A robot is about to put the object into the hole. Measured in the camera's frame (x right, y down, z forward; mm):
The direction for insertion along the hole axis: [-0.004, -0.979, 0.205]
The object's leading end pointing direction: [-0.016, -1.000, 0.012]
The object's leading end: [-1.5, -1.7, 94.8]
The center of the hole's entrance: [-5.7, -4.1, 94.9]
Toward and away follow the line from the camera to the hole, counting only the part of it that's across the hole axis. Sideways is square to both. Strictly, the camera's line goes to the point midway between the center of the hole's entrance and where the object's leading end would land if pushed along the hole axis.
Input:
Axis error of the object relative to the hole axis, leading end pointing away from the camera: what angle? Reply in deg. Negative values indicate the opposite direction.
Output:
-11

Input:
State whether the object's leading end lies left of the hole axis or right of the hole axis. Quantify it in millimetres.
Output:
4 mm right

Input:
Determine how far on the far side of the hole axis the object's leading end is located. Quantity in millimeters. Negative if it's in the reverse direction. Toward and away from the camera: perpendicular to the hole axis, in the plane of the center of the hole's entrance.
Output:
0

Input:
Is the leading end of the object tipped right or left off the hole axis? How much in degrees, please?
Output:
1° left
